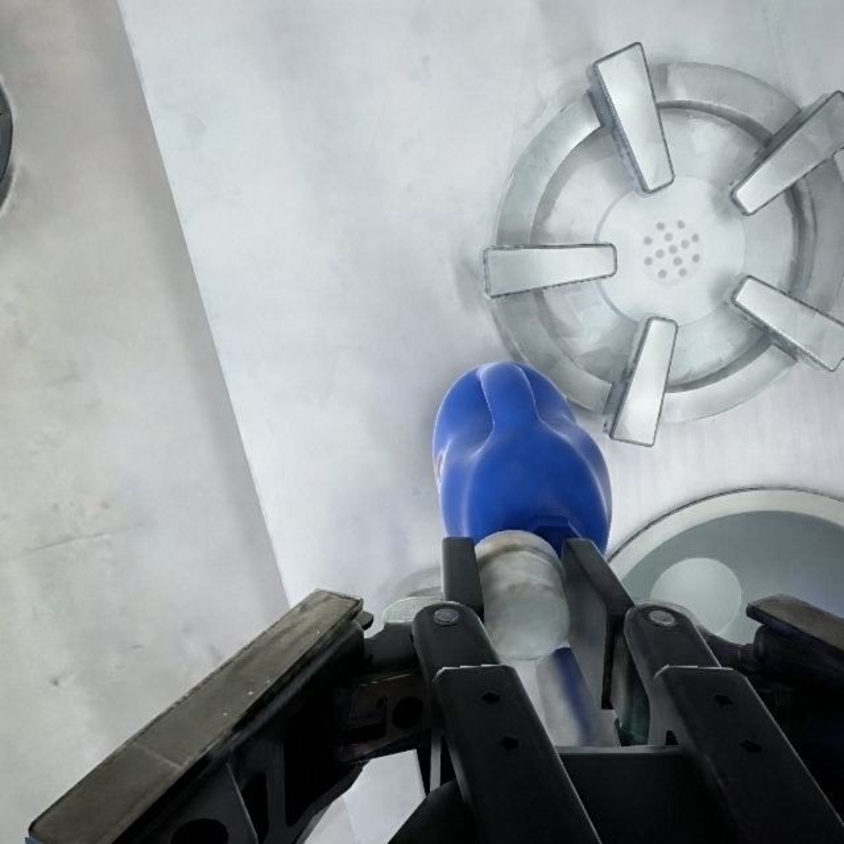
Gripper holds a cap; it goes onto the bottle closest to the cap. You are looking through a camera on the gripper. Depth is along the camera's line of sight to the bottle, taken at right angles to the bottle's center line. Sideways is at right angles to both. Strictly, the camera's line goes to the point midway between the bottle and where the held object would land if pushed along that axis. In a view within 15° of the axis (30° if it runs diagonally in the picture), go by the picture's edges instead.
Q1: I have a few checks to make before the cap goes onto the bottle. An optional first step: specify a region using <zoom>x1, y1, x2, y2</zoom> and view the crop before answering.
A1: <zoom>390, 440, 630, 680</zoom>
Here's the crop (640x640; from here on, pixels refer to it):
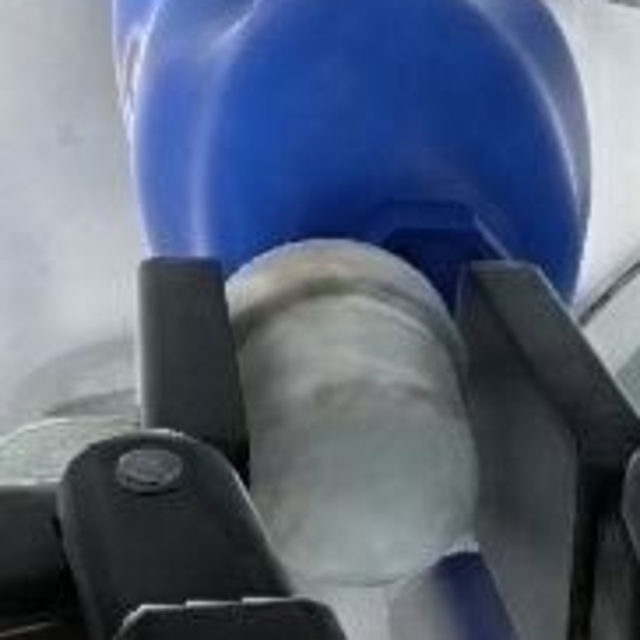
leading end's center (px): [323, 360]
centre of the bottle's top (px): [430, 322]
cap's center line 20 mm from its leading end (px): [356, 464]
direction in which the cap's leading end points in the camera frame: [-0.01, -0.22, 0.98]
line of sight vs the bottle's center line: 26.0 deg
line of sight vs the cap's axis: 26.1 deg
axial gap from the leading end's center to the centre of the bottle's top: 0.002 m
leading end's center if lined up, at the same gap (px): [435, 332]
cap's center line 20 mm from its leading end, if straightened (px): [354, 465]
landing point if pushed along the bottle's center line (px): [320, 350]

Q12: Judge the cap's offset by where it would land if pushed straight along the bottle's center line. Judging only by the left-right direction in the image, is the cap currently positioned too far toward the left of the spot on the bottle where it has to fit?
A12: Yes
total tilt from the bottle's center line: 0.3 deg
